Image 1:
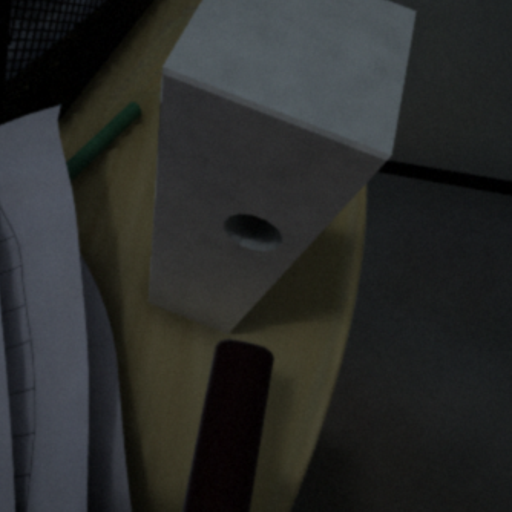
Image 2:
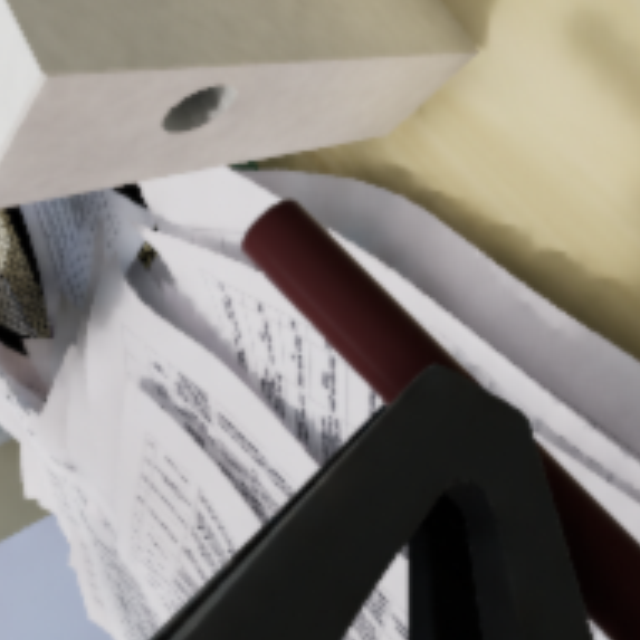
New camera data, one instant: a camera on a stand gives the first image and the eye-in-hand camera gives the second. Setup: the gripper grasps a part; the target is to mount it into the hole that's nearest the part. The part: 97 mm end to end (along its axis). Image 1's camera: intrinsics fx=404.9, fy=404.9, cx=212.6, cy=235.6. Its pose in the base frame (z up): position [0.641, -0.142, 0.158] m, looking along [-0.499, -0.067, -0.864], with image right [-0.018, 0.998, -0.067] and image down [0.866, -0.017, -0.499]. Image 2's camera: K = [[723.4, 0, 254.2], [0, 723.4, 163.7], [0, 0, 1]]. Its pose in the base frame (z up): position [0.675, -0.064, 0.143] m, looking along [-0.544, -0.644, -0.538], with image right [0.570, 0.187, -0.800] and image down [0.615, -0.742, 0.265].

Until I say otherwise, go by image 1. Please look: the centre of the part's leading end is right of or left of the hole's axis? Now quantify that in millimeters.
Right, 5.3 mm
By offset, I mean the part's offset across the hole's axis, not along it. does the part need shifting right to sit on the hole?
no
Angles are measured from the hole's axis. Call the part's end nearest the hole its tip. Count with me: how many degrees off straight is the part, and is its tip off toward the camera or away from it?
12 degrees, toward the camera.
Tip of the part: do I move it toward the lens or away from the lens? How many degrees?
Away from the lens, 12°
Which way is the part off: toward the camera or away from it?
Toward the camera, 4.4 mm.
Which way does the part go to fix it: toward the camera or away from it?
Away from the camera, 4.4 mm.
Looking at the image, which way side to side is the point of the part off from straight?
Left
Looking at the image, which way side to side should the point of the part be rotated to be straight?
Right
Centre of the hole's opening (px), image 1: x=252, y=233
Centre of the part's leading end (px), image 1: x=246, y=343
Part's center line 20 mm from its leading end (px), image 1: x=224, y=466
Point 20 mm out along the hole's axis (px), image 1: x=223, y=319
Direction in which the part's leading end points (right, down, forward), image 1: [0.20, -0.94, 0.28]
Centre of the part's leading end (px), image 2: x=262, y=219
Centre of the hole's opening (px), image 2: x=199, y=109
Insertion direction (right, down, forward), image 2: [-0.48, -0.81, 0.32]
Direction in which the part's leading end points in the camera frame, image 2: [-0.68, -0.68, 0.27]
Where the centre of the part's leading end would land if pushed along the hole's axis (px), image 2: x=190, y=94
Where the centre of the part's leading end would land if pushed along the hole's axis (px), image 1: x=280, y=231
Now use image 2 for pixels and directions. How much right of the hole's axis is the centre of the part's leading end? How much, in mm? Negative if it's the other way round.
-0.1
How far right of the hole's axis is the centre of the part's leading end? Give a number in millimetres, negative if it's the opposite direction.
-0.1
